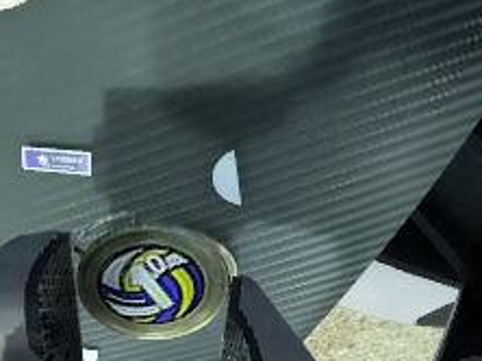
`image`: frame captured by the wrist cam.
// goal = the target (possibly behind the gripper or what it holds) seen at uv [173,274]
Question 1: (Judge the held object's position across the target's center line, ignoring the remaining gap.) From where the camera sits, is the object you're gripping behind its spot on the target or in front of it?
In front

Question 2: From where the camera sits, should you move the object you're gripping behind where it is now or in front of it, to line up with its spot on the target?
Behind

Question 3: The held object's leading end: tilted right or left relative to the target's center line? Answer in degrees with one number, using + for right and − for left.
-1

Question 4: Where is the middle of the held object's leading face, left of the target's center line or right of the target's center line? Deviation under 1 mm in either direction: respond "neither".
Left

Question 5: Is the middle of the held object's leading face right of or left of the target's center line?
Left

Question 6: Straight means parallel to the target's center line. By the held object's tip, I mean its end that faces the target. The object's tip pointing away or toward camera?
away

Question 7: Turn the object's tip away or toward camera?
toward
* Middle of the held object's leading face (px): [148, 278]
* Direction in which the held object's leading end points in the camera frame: [0.03, -0.50, 0.86]
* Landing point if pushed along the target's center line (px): [153, 203]
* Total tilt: 5°
